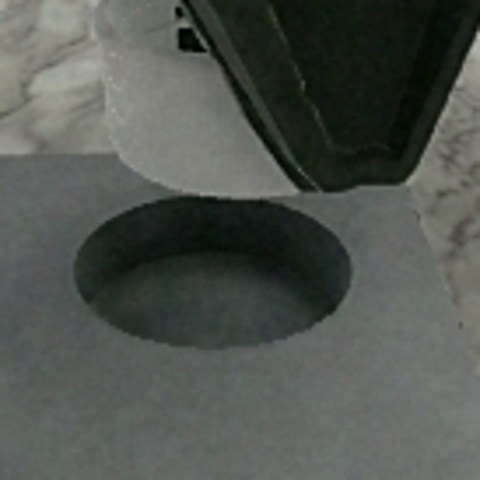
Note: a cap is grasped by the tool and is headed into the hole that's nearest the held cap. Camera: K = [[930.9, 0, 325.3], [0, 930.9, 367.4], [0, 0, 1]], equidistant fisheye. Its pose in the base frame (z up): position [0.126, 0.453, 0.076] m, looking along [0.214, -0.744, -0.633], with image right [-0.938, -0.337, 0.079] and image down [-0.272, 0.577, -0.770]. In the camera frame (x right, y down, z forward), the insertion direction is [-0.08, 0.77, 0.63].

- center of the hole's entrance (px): [213, 262]
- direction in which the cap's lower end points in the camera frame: [-0.03, 0.74, 0.67]

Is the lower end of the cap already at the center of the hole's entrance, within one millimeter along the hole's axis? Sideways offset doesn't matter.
no
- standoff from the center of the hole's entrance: 0.015 m
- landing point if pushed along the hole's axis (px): [245, 252]

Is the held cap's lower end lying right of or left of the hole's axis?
right

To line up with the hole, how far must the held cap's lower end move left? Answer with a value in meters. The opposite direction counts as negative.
+0.004

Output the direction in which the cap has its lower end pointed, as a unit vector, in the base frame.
[-0.04, -0.06, -1.00]

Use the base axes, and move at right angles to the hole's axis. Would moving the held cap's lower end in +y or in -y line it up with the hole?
+y

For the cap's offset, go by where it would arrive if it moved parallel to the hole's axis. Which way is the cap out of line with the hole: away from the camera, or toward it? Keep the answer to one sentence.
It is out of line away from the camera.

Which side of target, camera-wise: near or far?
Far.

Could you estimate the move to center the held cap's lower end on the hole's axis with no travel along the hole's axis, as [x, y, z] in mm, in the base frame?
[2.6, 3.4, 0.0]

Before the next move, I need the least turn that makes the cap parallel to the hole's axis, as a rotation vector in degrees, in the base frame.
[3, -2, 0]

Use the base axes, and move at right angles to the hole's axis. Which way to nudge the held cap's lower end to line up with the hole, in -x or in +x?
+x
